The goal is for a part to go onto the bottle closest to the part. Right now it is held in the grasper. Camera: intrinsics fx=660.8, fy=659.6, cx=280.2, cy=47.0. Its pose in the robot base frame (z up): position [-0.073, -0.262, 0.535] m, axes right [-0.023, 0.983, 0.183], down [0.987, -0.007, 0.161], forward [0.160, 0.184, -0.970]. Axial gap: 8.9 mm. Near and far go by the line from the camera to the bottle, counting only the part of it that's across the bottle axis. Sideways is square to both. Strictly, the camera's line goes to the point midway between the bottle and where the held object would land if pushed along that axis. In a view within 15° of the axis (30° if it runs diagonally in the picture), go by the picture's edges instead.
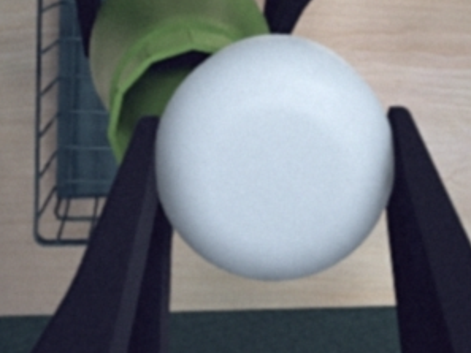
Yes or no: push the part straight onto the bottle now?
No. Tilt the part's back end 8 degrees right and 8 degrees away from the camera, pivoting on its leading end. Shift the part 14.7 mm left and 5.8 mm toward the camera. Then push it straight on.

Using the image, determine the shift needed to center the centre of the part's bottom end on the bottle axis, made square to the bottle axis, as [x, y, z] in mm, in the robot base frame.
[0.1, -15.8, 0.0]

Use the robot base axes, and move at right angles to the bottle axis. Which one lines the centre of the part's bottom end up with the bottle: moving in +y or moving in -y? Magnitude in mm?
-y, 15.8 mm

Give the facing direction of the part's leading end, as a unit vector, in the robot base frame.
[0.08, 0.18, -0.98]

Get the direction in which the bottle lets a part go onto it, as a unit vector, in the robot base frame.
[0.00, 0.00, -1.00]

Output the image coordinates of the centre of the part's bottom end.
[275, 137]

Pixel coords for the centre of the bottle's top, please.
[196, 128]

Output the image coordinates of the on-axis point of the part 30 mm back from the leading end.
[275, 176]

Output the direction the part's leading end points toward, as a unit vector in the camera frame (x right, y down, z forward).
[-0.01, -0.08, 1.00]

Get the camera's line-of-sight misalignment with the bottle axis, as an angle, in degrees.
17 degrees

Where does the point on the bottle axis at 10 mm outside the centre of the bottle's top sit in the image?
[199, 142]

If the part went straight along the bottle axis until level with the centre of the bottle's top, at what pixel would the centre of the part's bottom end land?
[268, 125]
